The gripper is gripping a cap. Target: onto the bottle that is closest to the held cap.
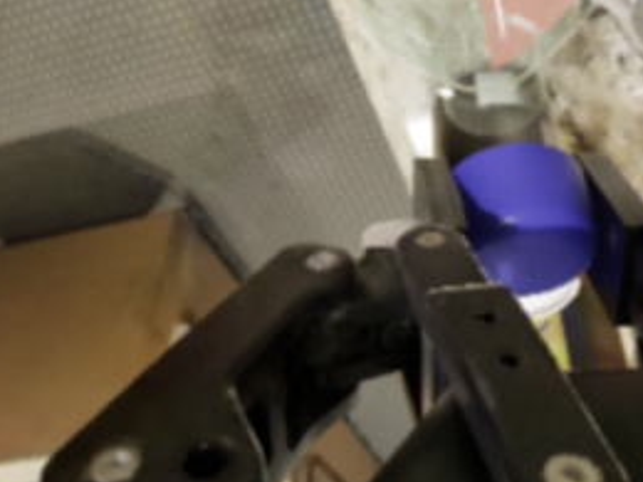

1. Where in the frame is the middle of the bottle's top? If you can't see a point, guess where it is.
[495, 99]
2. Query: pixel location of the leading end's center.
[511, 189]
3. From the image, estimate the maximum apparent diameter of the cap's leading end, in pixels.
145
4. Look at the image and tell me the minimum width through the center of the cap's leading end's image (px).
87
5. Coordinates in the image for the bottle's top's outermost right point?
[547, 91]
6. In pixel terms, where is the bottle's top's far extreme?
[500, 135]
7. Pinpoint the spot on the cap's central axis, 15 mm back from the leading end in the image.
[521, 245]
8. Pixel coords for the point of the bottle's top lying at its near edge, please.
[489, 60]
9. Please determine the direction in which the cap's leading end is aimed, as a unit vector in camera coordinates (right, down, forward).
[-0.02, -0.76, 0.64]
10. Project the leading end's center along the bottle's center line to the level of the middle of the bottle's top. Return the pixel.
[496, 93]
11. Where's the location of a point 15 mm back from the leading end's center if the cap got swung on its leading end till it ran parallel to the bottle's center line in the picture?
[519, 243]
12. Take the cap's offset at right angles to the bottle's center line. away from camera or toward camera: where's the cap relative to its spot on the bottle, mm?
toward camera, 2 mm
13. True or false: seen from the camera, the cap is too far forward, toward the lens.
True
